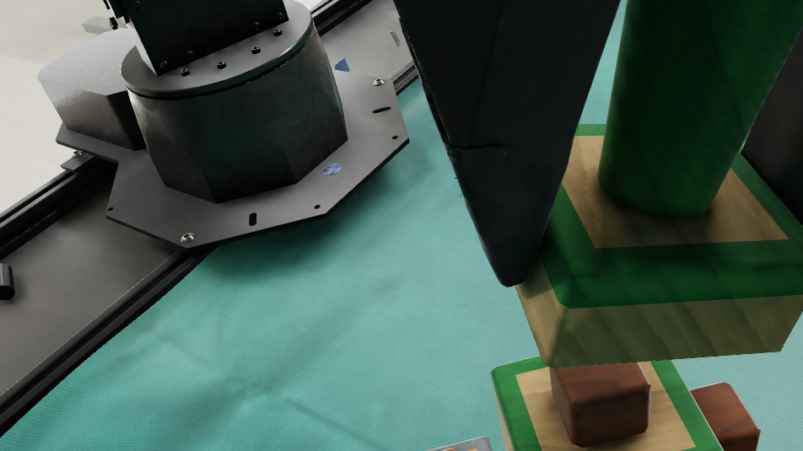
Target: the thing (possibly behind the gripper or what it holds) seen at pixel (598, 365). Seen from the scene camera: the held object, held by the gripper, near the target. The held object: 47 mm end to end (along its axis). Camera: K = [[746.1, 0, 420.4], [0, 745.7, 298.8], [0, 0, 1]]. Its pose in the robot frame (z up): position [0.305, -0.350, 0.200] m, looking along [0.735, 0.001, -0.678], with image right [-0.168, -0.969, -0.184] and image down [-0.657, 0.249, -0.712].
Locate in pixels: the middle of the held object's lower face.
[622, 280]

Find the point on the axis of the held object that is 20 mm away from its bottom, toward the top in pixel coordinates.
[664, 154]

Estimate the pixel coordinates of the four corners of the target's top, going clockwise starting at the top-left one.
[548, 347], [622, 328], [652, 385], [572, 405]

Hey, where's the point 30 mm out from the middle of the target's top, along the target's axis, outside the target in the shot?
[592, 218]

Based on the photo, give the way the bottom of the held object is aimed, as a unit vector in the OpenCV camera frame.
[-0.07, 0.73, 0.68]

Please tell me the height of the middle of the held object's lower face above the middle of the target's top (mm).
21.0

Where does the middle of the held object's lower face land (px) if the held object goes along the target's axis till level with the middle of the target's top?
[622, 378]

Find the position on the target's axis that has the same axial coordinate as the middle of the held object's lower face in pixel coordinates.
[594, 268]

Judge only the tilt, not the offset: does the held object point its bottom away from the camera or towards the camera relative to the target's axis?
towards

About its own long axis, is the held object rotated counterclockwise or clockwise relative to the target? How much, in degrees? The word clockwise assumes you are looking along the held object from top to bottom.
0.9° clockwise

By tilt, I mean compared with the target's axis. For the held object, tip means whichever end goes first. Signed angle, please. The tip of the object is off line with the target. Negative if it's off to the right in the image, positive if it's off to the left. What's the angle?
14.1°

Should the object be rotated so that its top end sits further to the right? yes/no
no

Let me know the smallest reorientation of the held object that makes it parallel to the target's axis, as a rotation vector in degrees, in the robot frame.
[-14, 2, 0]

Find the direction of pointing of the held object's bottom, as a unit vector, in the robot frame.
[0.03, 0.25, -0.97]

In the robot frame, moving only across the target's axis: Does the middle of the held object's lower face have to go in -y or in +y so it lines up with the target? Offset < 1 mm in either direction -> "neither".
+y

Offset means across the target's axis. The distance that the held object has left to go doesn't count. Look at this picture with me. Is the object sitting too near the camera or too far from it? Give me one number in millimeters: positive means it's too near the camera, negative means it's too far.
+2.5 mm

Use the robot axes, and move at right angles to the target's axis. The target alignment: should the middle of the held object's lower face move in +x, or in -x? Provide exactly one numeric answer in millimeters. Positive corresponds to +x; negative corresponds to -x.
3.6
